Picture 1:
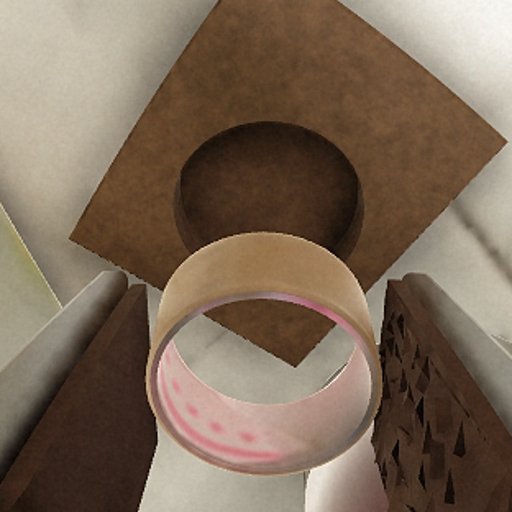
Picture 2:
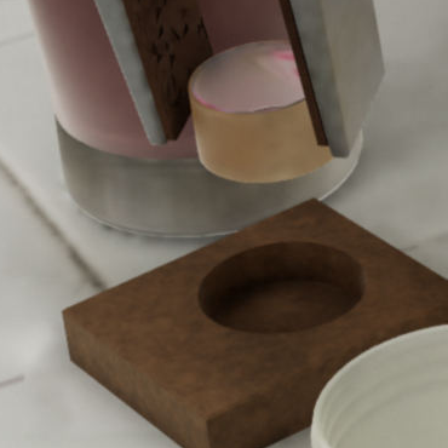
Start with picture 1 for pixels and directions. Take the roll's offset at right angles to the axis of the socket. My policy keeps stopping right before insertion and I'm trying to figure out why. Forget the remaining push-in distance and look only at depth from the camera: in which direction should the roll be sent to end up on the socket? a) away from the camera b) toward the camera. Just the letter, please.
b

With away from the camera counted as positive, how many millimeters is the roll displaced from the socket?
4.3 mm

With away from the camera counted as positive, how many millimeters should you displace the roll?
-4.3 mm

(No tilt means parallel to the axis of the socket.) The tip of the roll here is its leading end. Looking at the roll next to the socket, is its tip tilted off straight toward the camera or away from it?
Its tip is tilted off away from the camera.
